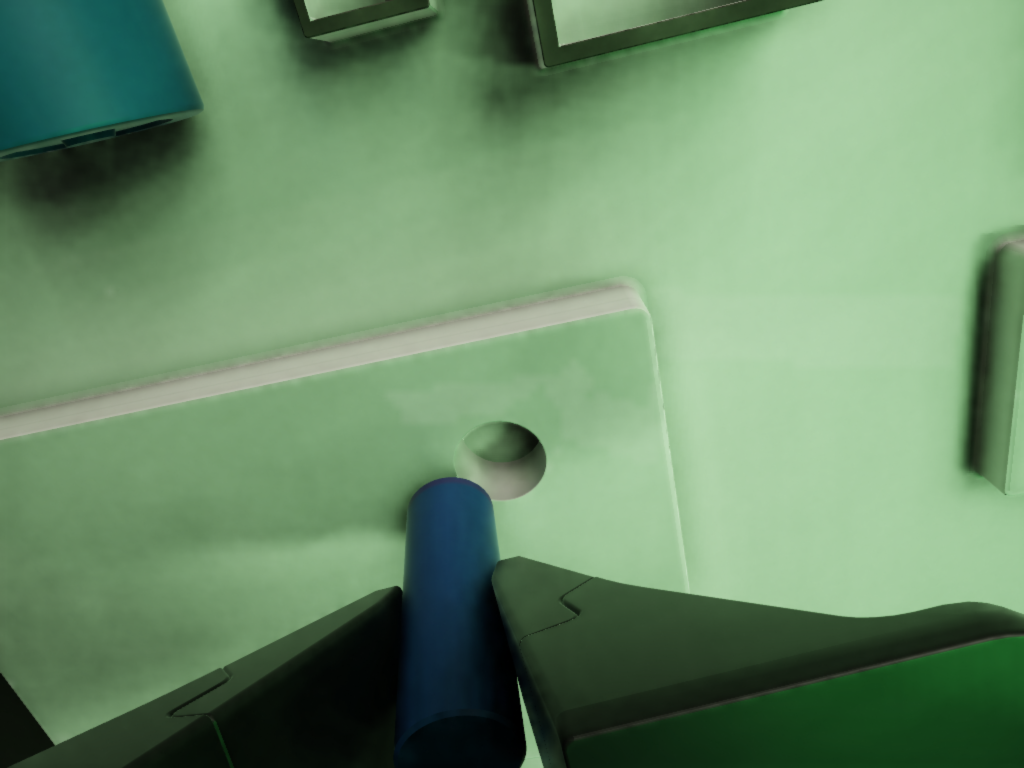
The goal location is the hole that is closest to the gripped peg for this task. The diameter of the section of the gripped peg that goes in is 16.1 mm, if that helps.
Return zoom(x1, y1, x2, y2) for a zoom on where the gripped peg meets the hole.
zoom(160, 218, 710, 768)
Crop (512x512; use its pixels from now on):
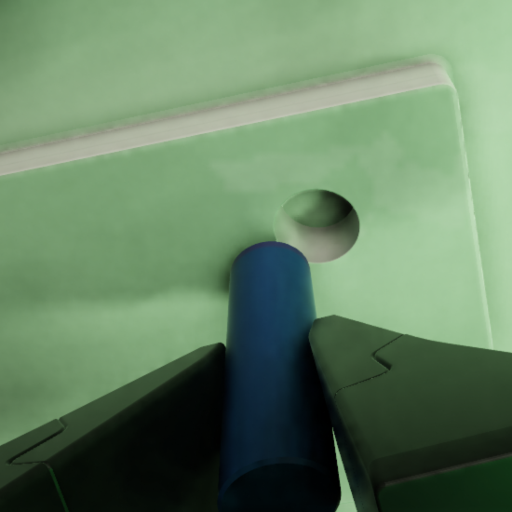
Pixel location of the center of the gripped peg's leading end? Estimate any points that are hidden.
[270, 273]
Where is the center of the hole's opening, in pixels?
[316, 227]
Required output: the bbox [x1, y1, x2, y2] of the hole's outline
[274, 190, 358, 263]
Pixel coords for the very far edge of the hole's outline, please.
[312, 263]
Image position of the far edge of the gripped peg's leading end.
[268, 305]
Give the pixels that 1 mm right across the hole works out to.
5.1
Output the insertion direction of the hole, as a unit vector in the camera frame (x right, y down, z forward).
[0.00, -0.42, 0.91]
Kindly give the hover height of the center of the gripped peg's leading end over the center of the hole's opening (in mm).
2.2
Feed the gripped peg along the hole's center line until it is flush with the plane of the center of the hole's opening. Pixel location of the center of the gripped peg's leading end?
[271, 267]
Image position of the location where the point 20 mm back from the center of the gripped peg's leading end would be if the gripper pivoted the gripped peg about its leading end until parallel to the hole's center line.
[260, 342]
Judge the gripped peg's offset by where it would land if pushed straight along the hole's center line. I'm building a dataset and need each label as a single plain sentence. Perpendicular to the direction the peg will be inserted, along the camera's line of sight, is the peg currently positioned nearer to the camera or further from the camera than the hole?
It is positioned further from the camera.
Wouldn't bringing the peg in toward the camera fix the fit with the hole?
Yes
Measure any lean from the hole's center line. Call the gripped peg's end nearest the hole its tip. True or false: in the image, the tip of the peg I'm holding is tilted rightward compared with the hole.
False
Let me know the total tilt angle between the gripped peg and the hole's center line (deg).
6
